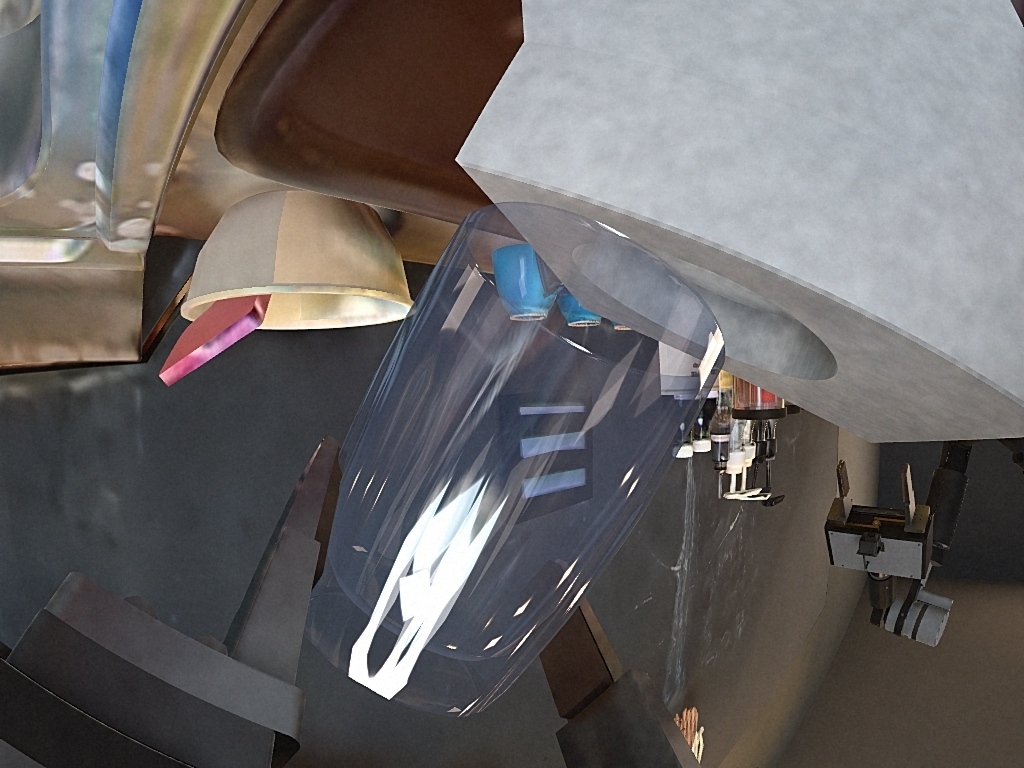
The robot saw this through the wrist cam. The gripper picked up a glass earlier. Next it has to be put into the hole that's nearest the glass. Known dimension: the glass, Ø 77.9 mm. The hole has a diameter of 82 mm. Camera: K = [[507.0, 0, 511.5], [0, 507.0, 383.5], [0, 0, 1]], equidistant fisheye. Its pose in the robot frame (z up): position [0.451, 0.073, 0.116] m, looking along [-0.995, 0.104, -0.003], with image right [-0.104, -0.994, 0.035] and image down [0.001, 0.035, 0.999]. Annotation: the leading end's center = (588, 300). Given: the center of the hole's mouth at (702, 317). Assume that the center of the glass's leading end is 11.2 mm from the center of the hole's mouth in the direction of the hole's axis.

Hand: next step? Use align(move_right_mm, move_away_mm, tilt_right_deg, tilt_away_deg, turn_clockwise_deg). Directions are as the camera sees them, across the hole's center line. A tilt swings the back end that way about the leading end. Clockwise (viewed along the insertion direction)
align(30.4, 9.4, 2, 14, 0)
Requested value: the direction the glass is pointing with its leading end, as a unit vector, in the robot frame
[-0.24, -0.50, -0.84]
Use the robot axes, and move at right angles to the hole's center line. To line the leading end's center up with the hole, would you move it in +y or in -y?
-y
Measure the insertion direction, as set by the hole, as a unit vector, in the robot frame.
[0.00, -0.46, -0.89]
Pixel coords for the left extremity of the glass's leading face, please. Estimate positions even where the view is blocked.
(465, 243)
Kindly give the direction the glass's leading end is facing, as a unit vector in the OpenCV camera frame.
[0.49, -0.85, 0.19]
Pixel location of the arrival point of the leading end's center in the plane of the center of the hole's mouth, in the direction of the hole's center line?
(605, 263)
